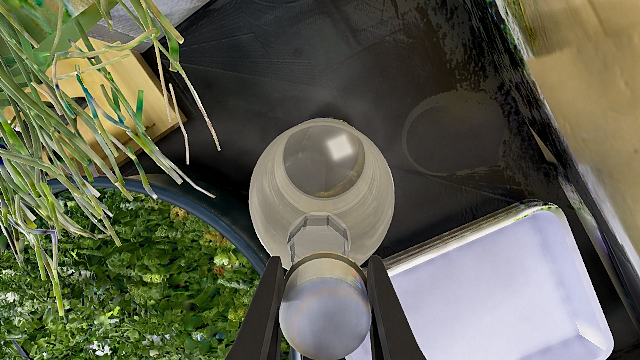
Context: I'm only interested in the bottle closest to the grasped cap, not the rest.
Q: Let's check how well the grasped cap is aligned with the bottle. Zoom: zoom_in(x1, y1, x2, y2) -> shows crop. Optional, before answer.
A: zoom_in(240, 180, 420, 360)
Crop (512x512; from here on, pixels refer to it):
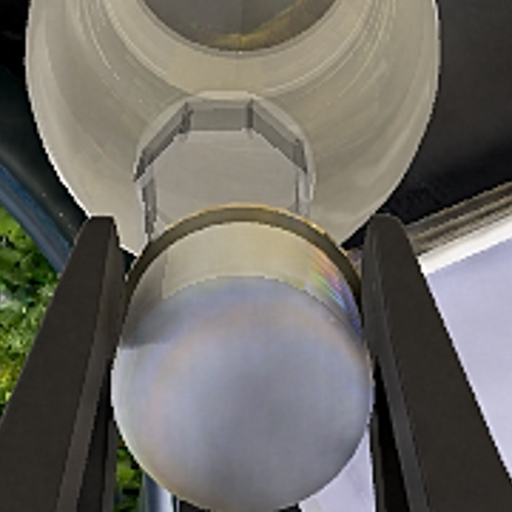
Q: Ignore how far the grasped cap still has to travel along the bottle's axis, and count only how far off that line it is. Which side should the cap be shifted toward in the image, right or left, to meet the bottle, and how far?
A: Left, 3.3 mm
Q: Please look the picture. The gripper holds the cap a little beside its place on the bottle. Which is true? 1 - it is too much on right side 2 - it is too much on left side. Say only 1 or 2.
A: 1
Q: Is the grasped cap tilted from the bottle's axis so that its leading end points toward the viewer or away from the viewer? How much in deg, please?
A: Away, 4 deg
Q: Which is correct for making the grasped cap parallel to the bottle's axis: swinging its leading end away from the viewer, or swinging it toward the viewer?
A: Toward
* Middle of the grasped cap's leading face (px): (243, 324)
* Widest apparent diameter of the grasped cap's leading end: 252 px
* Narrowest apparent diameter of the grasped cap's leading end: 238 px
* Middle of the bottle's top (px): (221, 214)
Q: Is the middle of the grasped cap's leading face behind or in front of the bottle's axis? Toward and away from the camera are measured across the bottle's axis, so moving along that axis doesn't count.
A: Behind
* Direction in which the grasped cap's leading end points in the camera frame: [0.02, -0.13, 0.99]
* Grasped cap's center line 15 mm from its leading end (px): (242, 384)
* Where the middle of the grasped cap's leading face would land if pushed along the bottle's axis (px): (243, 291)
